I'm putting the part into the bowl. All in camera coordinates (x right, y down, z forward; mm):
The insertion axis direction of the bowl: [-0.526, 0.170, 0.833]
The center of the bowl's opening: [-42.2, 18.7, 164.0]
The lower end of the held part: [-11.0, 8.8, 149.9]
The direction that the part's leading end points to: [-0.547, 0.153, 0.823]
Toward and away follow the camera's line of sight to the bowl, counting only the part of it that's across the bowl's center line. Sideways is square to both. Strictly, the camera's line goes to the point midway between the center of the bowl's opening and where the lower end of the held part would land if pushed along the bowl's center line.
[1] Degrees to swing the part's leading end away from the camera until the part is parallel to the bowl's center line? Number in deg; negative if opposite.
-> 1.2
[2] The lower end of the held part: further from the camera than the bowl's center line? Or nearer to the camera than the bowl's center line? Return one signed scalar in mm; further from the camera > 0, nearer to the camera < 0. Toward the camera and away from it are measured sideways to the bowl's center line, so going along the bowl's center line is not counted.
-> 19.4
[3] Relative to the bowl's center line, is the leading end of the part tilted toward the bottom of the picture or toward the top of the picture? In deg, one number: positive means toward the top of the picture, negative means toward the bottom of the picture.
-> 1.2
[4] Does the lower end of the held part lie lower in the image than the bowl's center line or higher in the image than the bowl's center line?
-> Higher
